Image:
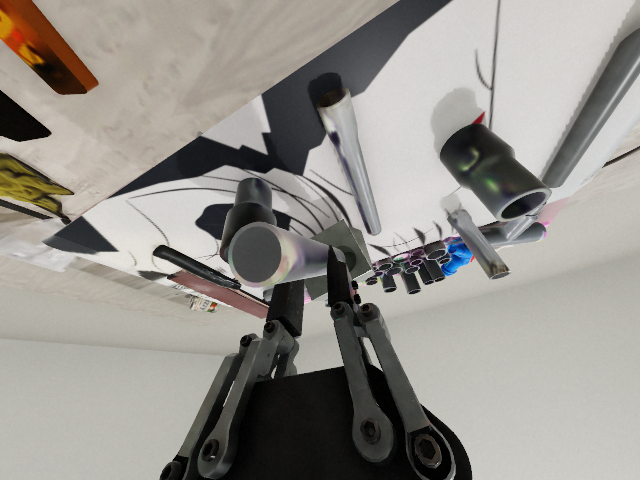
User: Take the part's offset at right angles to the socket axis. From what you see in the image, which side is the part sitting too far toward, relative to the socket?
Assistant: The left

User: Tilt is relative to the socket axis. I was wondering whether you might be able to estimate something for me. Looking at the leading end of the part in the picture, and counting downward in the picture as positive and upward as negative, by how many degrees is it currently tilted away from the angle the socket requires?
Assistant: -8.6°

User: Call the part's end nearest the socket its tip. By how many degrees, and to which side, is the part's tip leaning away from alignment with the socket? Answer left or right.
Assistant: 2.5 degrees, left

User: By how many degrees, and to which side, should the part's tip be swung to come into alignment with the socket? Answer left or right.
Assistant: 2.5 degrees, right
